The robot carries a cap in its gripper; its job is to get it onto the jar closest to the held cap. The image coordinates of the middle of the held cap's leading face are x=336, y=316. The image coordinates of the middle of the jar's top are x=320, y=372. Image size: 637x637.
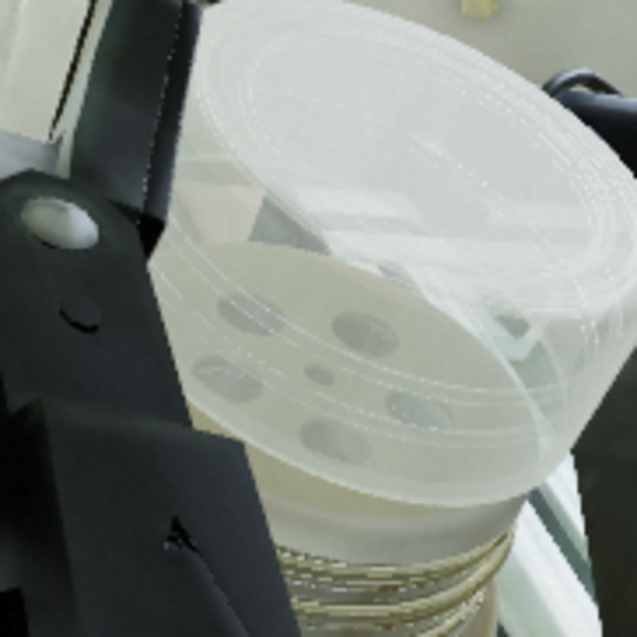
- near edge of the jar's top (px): x=269, y=506
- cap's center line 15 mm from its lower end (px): x=412, y=174
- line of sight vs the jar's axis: 57.2 deg
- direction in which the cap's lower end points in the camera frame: [-0.38, 0.79, 0.48]
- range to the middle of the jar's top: 17.5 cm
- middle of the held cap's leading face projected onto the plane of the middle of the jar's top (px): x=319, y=360
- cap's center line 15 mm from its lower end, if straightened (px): x=393, y=165
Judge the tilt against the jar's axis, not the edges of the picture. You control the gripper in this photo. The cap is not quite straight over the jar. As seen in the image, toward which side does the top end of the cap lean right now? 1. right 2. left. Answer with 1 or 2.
1
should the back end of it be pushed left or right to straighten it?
left
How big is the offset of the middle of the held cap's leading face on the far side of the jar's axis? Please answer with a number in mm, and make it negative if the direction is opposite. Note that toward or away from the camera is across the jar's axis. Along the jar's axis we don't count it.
1.7
